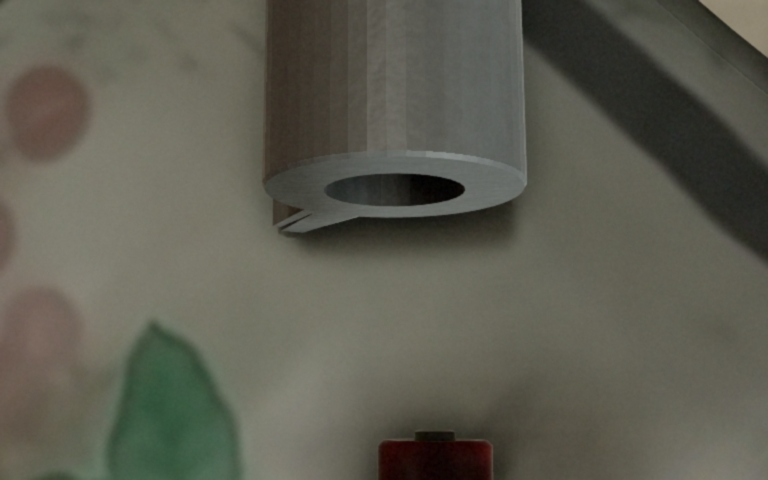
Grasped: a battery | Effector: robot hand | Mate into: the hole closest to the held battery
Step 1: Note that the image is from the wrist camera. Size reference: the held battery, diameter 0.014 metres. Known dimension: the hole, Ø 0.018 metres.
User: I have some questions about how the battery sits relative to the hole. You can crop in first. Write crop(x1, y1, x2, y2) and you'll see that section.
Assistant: crop(280, 70, 690, 480)
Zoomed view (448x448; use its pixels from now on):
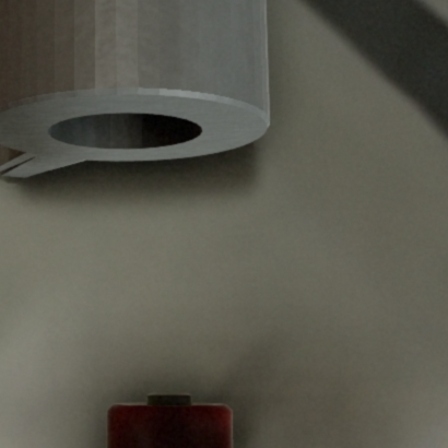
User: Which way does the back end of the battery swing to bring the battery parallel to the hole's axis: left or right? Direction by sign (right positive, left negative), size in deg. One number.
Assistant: +0.3
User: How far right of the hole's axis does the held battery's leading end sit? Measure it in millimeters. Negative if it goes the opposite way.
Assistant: +4.8
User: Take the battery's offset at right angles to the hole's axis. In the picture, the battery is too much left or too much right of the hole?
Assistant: Too much right
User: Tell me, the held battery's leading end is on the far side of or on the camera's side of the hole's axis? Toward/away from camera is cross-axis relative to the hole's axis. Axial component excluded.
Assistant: far side
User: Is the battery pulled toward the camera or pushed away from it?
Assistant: pushed
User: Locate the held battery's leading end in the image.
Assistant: [169, 393]
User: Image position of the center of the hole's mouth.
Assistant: [124, 132]
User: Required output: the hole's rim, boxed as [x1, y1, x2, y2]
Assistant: [48, 113, 201, 148]
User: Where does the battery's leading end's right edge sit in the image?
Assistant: [228, 393]
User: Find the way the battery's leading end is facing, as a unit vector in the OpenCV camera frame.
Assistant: [0.00, -0.98, 0.18]
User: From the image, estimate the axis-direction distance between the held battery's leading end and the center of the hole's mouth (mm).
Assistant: 29.9 mm
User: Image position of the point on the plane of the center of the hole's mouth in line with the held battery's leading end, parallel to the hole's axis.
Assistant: [165, 134]
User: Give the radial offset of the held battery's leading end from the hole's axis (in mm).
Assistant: 5.0 mm
